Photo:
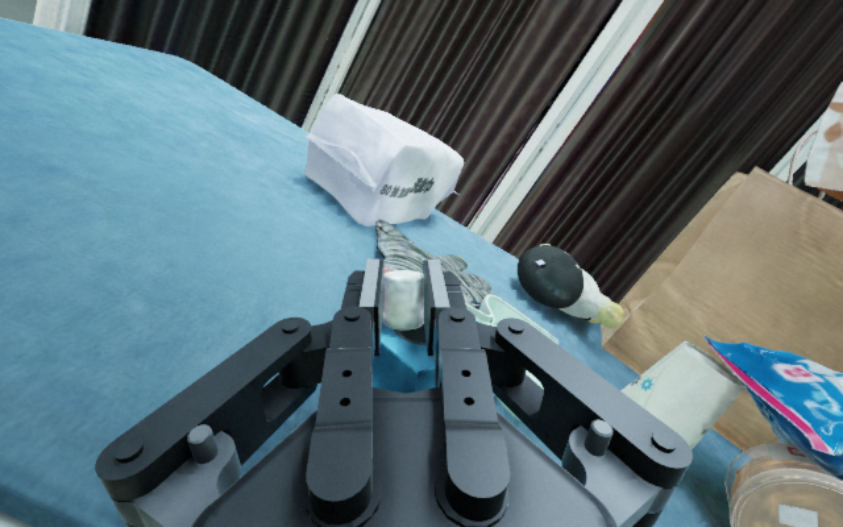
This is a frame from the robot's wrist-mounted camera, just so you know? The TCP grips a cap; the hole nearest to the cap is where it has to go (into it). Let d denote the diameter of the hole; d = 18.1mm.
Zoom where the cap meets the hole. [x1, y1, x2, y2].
[330, 260, 470, 400]
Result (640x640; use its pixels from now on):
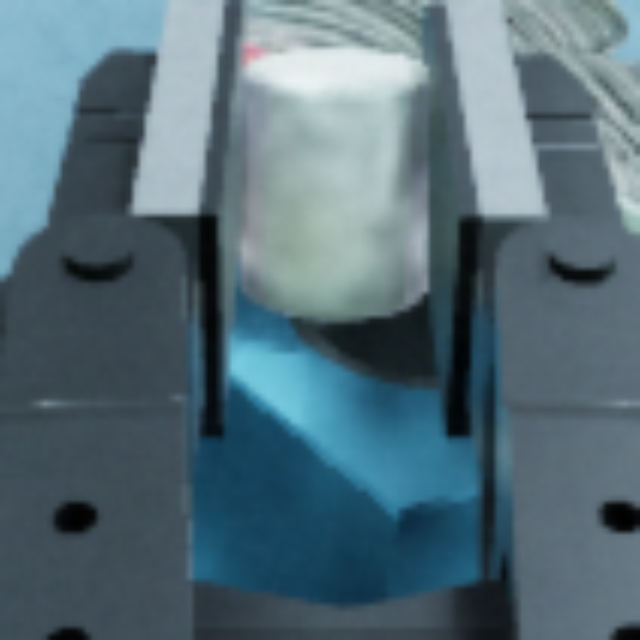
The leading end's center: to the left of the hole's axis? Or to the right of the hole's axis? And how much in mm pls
7.5 mm left
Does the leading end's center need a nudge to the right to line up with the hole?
yes
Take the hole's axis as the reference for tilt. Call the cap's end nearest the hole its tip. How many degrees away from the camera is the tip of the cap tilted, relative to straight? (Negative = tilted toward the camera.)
-5°
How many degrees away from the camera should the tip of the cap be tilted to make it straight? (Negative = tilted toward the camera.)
5°
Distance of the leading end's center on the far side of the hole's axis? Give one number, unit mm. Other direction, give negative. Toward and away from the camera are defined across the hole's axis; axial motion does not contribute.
-0.7
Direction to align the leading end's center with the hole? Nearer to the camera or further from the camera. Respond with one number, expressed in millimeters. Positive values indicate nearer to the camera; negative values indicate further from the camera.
-0.7
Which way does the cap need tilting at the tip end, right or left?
Left
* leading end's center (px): [333, 291]
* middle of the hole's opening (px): [407, 330]
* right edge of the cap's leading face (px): [428, 295]
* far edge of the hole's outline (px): [413, 290]
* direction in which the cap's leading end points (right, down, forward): [-0.03, 0.98, 0.18]
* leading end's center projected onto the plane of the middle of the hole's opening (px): [328, 318]
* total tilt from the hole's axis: 10°
